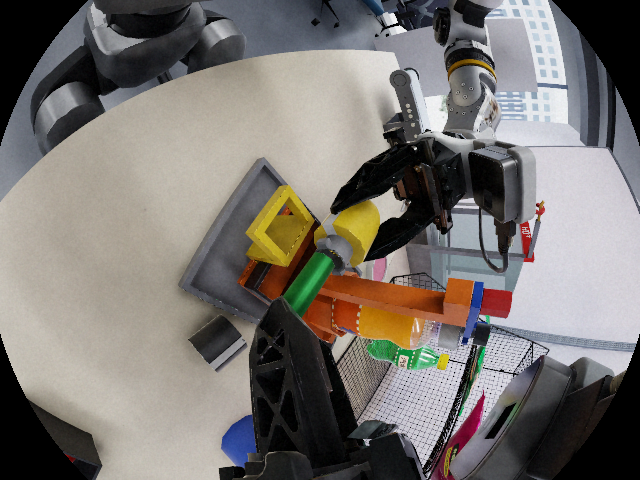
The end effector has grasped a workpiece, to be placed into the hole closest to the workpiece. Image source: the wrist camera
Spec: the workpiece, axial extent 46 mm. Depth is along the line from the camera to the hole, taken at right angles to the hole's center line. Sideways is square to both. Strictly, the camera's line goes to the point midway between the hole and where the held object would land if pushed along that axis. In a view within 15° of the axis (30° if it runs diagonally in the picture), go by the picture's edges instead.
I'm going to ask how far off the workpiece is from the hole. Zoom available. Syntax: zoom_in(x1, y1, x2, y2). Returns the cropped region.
zoom_in(250, 210, 360, 320)
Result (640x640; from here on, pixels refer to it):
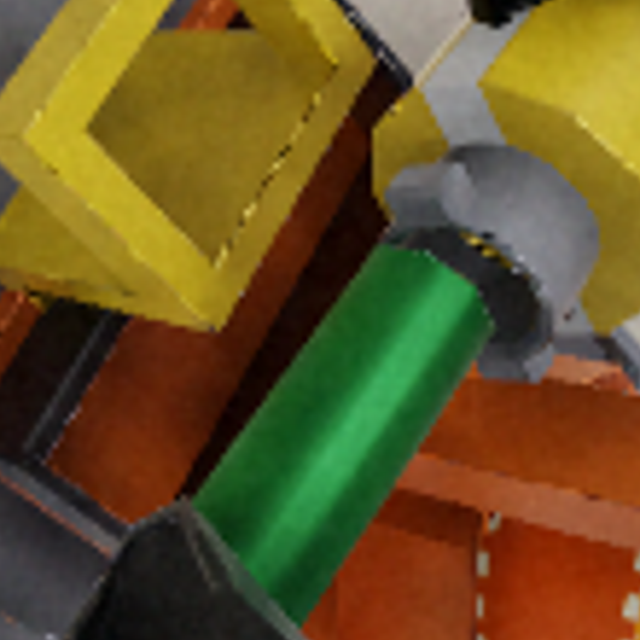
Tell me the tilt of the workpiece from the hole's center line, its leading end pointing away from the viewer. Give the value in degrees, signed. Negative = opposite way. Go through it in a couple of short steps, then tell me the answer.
If it were straight, the workpiece would be seen about 54° from end-on
It's seen about 62° from end-on
Its rear end leans 62 - 54 = 8° away from the viewer, so its leading end points toward the viewer
So: -8
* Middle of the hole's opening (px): x=462, y=294
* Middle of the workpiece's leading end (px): x=432, y=292
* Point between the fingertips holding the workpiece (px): x=207, y=581
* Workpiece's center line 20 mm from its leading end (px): x=323, y=450
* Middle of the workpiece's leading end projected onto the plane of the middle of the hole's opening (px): x=440, y=279
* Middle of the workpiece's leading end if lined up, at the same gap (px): x=453, y=306
